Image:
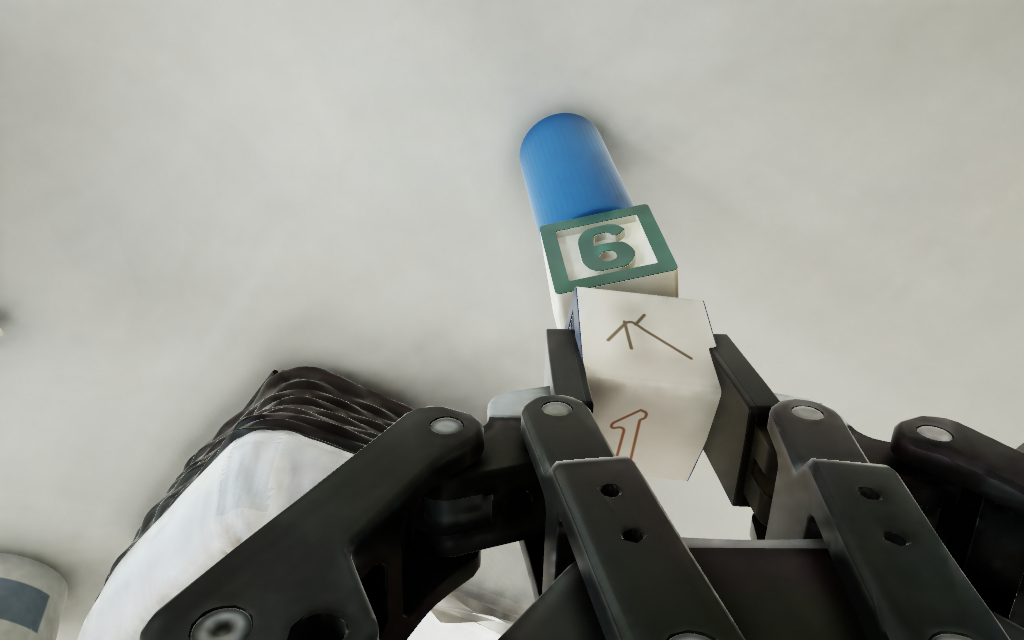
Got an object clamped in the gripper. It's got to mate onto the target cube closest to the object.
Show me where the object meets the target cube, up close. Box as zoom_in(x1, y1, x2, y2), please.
zoom_in(540, 230, 790, 480)
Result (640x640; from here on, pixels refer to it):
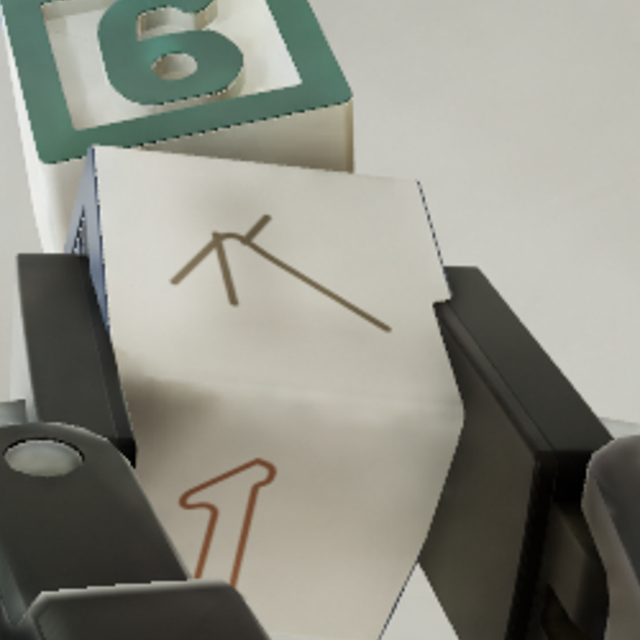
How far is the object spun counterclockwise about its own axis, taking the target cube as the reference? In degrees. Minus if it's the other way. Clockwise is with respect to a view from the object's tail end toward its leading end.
-18
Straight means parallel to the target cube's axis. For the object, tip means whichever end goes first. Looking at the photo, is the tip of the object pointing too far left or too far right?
It's pointing too far right.
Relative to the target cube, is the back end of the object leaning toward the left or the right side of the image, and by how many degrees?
Toward the left side, 6 degrees
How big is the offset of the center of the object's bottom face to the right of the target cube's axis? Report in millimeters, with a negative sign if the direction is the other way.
-0.2
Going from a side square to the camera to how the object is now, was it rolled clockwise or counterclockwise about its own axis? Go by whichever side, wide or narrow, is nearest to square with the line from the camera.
Clockwise
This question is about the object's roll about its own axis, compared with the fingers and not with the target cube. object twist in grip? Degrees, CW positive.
+6°
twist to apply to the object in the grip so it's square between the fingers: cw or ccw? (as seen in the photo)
ccw
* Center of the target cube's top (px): (209, 253)
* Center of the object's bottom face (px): (216, 279)
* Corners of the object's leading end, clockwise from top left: (90, 138), (419, 174), (326, 403), (31, 374)
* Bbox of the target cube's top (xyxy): [38, 99, 362, 391]
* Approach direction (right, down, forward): [-0.11, -0.65, 0.76]
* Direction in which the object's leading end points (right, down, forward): [0.00, -0.65, 0.76]
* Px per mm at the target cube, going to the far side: 7.5
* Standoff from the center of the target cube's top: 3.6 mm
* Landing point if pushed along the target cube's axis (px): (207, 254)
